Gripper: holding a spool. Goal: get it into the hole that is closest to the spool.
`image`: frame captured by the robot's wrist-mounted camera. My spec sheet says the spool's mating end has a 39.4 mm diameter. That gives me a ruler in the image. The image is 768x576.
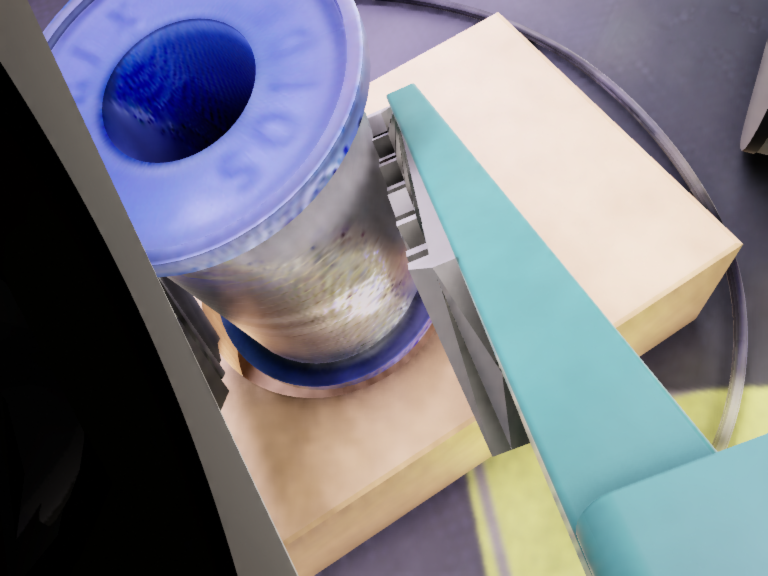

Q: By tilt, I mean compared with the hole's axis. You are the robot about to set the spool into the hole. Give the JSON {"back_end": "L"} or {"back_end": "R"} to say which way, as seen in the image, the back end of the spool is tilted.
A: {"back_end": "L"}
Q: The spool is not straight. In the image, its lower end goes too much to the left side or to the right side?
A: right
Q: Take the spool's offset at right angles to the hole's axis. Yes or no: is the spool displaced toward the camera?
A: Yes
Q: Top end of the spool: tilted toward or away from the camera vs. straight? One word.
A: toward
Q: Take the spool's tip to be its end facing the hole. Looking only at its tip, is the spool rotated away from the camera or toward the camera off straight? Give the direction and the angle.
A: Away from the camera, 3°
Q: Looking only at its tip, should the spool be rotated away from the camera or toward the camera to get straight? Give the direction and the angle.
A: Toward the camera, 3°
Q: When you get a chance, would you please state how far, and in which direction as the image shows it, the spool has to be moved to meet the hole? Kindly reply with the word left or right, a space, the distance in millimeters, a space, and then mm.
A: left 1 mm
